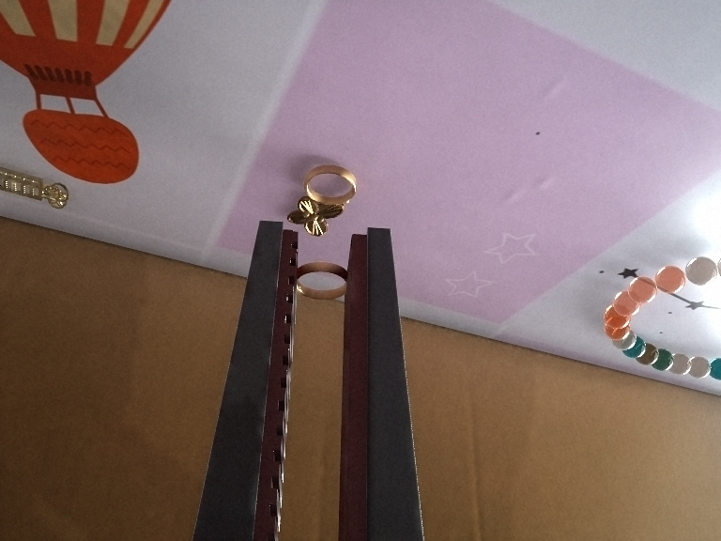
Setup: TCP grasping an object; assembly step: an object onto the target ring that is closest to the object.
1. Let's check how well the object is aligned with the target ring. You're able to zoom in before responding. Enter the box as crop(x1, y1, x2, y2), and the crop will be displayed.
crop(230, 120, 440, 330)
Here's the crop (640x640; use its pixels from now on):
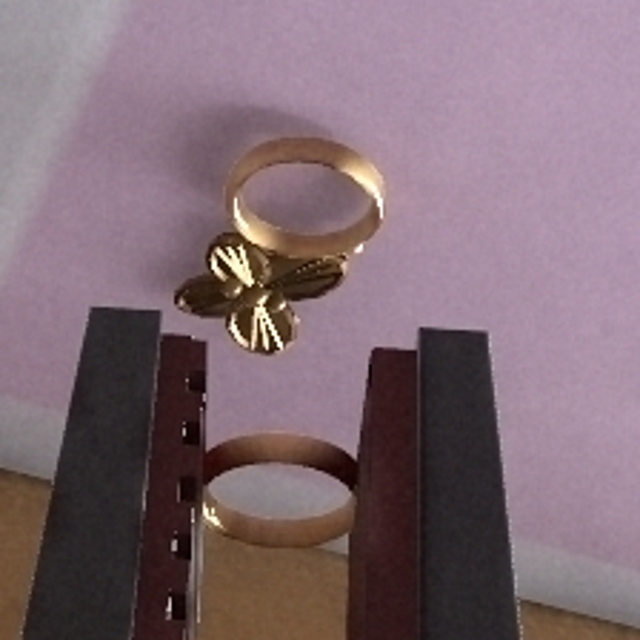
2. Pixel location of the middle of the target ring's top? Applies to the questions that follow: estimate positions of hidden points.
(308, 212)
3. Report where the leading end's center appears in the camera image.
(275, 478)
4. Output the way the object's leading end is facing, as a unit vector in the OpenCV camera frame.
[0.01, -0.84, 0.54]
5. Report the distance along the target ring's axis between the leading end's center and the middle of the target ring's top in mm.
24.3 mm
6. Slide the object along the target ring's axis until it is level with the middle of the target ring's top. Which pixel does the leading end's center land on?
(298, 214)
